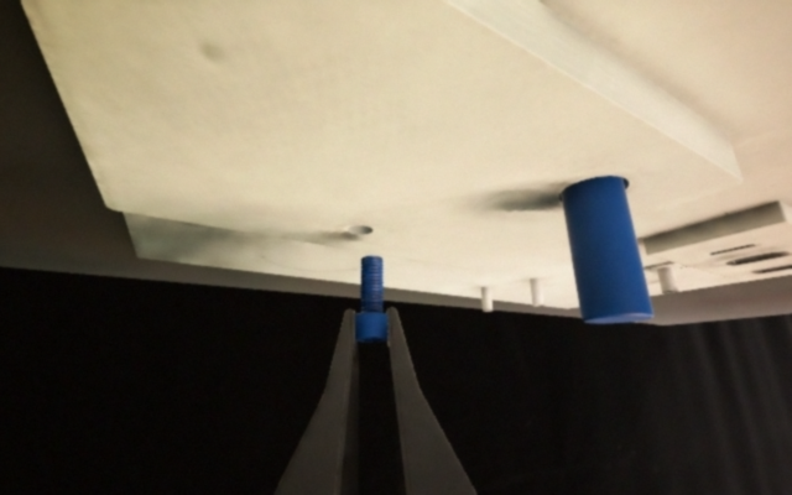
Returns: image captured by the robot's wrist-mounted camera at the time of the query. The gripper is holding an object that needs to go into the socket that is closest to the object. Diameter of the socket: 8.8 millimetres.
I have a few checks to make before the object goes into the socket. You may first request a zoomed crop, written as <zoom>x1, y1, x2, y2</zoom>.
<zoom>260, 200, 440, 380</zoom>
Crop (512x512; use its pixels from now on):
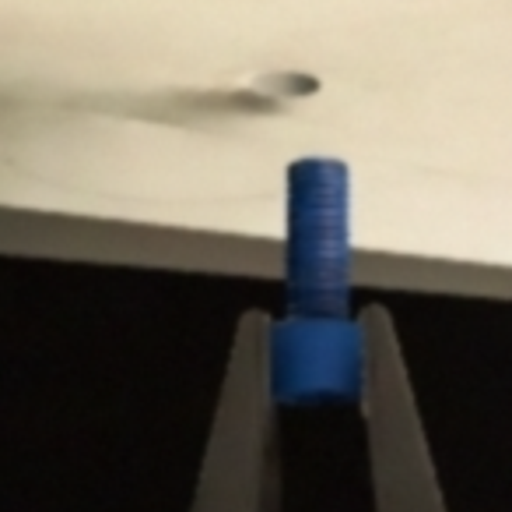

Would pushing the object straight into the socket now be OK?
Not yet. Swing the object's tail end 3° away from the camera, pivoting on its leading end. Move the object 4.5 mm left and 2.2 mm toward the camera. Then push it straight in.
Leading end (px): [318, 168]
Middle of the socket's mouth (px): [284, 85]
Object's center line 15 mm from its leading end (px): [317, 287]
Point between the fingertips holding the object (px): [322, 334]
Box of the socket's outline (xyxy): [249, 72, 319, 98]
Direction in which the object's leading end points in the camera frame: [-0.02, -0.93, 0.36]
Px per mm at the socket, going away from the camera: 2.9
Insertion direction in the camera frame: [0.00, -0.95, 0.32]
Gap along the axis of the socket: 10.0 mm
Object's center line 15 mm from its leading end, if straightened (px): [316, 288]
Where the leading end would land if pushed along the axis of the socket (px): [319, 92]
